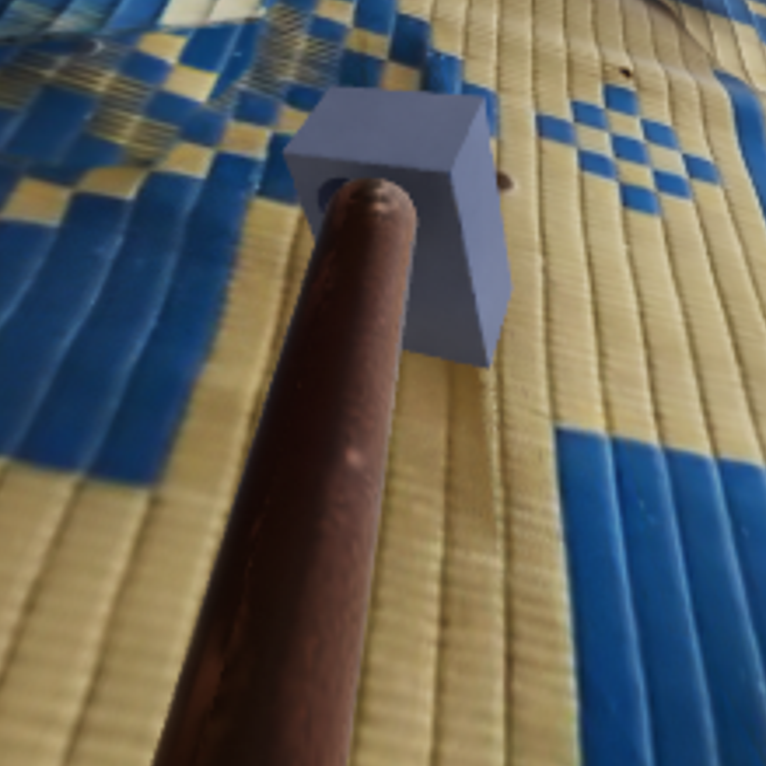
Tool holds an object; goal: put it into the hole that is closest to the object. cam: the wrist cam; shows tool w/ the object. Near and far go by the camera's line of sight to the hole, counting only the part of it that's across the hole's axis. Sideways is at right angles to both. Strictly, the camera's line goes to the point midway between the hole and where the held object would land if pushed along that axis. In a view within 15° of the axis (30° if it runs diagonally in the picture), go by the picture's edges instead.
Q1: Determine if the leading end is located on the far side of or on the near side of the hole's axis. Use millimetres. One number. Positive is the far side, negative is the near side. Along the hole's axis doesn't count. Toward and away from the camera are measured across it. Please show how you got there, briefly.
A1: Leading end at (372, 211), hole at (358, 211)
Gap along the axis ≈ 13.3 mm
Pushed straight in, it lands at (393, 173)
Its miss has a component of 50.4 px to the near side
Scale that way ≈ 2.4 px/mm
Offset = 50.4 / 2.4 = 21.0 mm
Answer: -21.0
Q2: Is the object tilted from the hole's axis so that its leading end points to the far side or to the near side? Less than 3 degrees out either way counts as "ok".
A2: far side
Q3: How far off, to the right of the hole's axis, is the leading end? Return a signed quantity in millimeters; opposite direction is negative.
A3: 3.3
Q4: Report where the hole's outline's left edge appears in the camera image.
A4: (318, 189)
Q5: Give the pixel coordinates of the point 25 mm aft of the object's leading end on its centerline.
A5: (355, 290)
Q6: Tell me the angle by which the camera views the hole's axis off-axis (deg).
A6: 54 degrees
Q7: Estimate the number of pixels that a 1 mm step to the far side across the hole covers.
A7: 2.2
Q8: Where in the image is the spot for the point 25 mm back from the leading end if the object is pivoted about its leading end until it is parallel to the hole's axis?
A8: (326, 296)
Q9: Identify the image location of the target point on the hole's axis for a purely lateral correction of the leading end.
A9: (337, 248)
